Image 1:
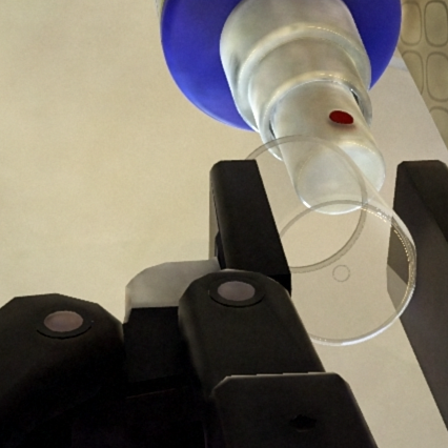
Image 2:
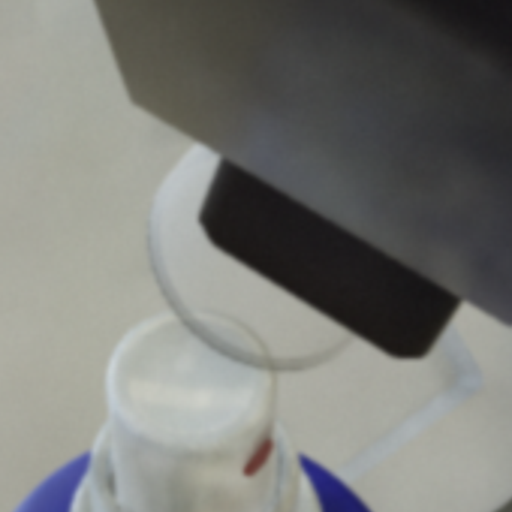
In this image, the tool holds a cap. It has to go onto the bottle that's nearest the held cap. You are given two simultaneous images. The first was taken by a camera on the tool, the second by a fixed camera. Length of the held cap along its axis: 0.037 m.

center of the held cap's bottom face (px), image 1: [297, 204]
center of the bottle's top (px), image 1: [341, 179]
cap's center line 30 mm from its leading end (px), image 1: [331, 258]
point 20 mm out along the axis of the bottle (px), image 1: [369, 253]
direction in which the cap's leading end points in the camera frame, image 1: [-0.04, -0.19, 0.98]
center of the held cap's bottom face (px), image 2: [264, 254]
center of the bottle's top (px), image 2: [192, 375]
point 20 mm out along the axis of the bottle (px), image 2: [193, 253]
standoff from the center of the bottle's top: 9 mm
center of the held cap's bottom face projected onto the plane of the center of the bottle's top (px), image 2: [261, 310]
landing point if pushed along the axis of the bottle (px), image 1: [286, 171]
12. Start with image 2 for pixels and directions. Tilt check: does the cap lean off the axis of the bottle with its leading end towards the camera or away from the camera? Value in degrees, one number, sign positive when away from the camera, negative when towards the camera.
8
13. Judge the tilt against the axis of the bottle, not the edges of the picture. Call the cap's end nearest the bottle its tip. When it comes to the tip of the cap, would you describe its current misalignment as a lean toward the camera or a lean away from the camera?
Away
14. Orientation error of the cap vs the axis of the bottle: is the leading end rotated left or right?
left
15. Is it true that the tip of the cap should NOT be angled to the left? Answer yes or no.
yes
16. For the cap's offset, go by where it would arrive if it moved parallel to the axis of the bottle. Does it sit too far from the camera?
Yes.
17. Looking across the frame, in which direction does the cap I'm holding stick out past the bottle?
To the right.
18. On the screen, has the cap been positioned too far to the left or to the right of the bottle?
It has been positioned too far to the right.
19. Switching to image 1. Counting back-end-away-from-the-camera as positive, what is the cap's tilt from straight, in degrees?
-22 degrees
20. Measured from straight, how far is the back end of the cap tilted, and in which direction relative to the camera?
22°, toward the camera
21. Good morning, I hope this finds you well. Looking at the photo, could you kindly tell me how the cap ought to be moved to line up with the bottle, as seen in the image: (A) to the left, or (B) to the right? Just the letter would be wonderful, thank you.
B
